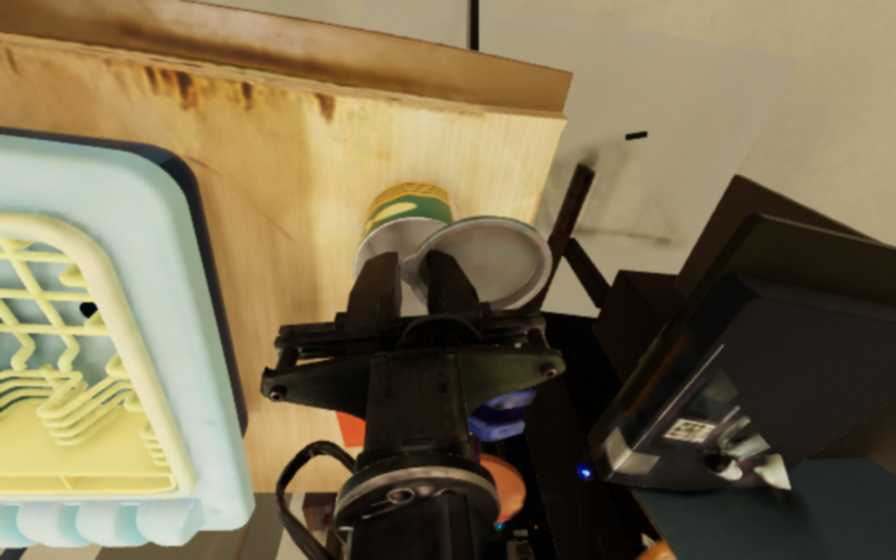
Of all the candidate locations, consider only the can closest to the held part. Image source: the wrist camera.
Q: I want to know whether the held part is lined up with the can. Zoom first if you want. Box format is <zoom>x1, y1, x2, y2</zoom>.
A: <zoom>320, 0, 720, 400</zoom>
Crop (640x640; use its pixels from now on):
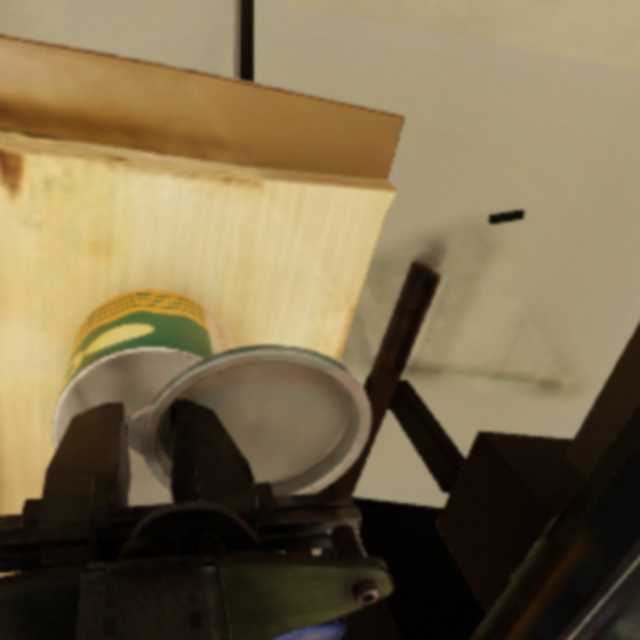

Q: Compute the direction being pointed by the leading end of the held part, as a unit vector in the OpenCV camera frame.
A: [-0.08, -0.73, 0.68]

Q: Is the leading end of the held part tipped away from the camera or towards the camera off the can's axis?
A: towards

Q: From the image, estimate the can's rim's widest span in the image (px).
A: 193

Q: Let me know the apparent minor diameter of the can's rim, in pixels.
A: 160

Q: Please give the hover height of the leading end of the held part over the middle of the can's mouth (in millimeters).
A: 11

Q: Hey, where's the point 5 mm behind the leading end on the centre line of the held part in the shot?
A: (255, 432)

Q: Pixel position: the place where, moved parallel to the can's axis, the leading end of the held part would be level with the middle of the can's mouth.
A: (248, 403)

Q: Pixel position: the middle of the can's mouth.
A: (153, 438)

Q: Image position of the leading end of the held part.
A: (253, 420)

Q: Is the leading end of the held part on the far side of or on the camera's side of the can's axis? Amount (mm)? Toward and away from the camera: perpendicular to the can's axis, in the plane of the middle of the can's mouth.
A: 9 mm to the camera's side

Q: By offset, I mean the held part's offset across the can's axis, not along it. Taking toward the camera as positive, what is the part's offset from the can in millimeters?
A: 9 mm

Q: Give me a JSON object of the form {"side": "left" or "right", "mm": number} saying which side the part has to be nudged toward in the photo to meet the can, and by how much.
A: {"side": "left", "mm": 31}

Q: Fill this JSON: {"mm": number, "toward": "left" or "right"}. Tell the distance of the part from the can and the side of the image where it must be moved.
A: {"mm": 31, "toward": "left"}
